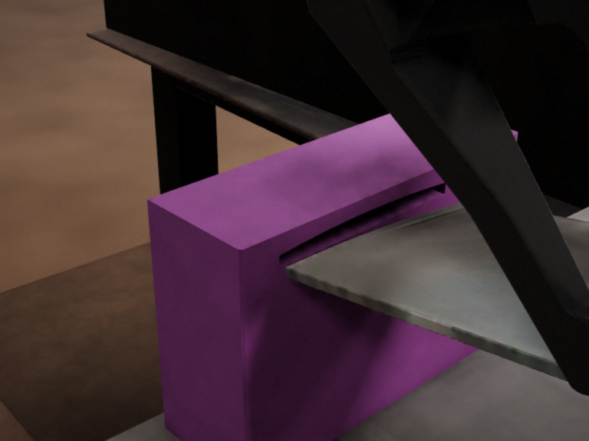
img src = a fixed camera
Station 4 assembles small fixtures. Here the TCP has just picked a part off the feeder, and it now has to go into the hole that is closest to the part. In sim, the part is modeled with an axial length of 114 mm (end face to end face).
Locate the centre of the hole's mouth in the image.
[368, 219]

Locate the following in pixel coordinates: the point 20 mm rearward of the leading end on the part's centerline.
[438, 248]

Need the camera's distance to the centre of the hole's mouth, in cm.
24.7 cm

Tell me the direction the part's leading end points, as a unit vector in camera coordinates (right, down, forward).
[-0.55, -0.15, 0.82]

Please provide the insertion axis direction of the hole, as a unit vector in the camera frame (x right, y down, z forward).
[-0.68, -0.33, 0.66]

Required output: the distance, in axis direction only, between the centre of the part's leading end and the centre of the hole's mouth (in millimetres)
7.0

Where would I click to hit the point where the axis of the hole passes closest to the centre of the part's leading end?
[388, 228]

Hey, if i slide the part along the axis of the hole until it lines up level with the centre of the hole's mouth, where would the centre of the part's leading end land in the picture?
[365, 225]

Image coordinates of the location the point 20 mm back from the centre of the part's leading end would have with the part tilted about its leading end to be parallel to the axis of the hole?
[447, 262]

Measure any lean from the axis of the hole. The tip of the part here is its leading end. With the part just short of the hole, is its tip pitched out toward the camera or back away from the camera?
Back away from the camera

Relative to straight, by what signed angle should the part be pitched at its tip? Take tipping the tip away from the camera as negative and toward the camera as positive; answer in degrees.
+15°

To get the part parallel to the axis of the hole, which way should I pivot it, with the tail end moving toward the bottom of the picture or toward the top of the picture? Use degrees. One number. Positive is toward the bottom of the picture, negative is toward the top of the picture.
7

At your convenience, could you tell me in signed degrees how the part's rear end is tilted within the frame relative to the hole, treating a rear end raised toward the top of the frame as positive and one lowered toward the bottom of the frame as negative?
+7°

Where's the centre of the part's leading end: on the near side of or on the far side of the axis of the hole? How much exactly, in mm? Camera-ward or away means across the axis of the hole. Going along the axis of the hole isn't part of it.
0.5 mm to the near side

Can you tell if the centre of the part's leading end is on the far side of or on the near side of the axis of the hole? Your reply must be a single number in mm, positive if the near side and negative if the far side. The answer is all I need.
0.5
